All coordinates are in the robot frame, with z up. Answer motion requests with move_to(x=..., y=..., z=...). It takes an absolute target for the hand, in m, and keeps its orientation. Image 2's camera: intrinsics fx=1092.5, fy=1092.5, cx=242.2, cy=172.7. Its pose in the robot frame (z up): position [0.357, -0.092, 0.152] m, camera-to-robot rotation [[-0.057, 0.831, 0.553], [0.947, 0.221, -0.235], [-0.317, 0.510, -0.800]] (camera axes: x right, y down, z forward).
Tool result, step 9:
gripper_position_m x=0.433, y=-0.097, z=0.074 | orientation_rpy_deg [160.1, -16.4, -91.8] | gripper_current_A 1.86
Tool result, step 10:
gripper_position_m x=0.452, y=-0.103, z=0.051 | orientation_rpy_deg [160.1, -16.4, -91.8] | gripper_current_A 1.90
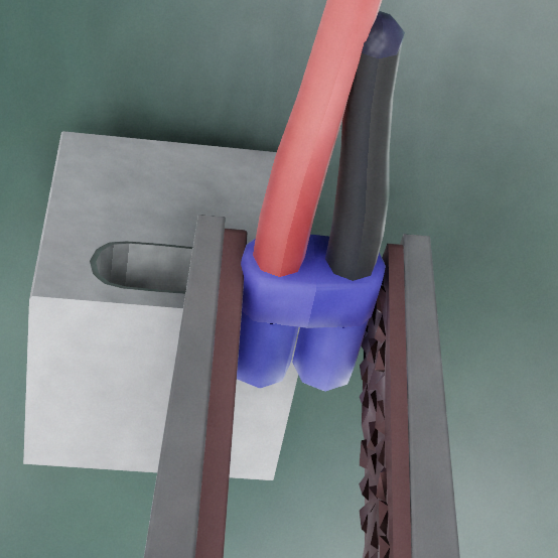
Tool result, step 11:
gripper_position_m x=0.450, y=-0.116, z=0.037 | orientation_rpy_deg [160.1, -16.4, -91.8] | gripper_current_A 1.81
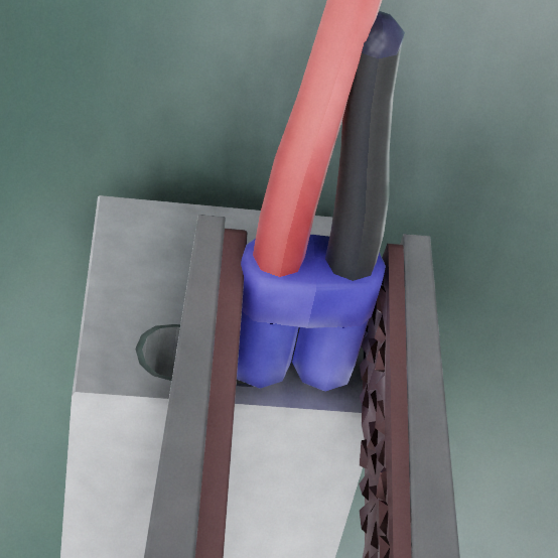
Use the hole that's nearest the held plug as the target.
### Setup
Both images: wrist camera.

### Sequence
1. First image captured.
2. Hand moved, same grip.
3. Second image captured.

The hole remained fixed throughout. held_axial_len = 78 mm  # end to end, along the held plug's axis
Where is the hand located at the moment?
x=0.450, y=-0.116, z=0.037

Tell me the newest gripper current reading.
1.81 A
